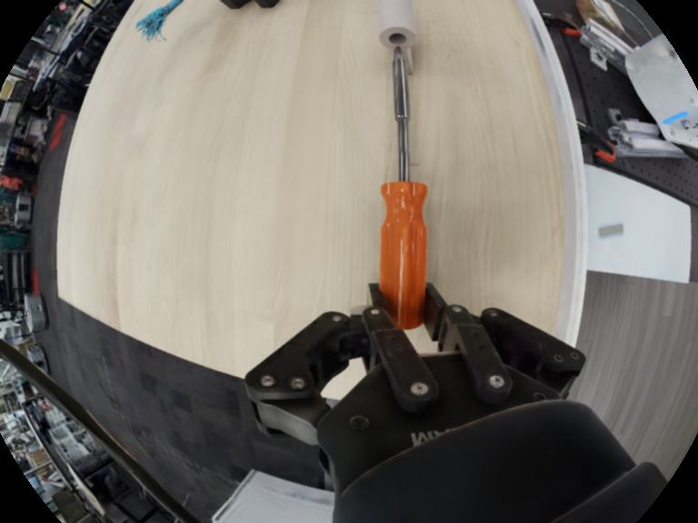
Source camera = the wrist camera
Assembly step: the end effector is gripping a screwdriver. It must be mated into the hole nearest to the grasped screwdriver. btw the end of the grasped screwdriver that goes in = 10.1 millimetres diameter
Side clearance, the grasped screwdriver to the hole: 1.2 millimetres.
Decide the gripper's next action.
Swing the screwdriver's back end 4 degrees closer to the camera, pivoting on its leading end. Move the screwdriver 2.0 mm closer to the camera. Then guide it straight in.
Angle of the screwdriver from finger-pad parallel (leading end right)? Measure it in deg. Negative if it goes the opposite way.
-1
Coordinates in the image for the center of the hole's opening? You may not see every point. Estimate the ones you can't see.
(397, 38)
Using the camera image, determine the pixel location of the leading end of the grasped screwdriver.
(397, 47)
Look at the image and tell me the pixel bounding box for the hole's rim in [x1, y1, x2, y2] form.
[388, 33, 406, 44]
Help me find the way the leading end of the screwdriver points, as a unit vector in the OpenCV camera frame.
[0.01, -0.99, -0.11]
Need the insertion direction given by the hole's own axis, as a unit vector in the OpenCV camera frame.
[0.05, -1.00, -0.04]
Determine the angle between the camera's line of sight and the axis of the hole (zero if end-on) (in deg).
44 degrees
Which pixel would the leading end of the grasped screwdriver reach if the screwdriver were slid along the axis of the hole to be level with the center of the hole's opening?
(397, 40)
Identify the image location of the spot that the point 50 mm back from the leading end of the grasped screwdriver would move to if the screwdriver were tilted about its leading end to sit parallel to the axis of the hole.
(399, 102)
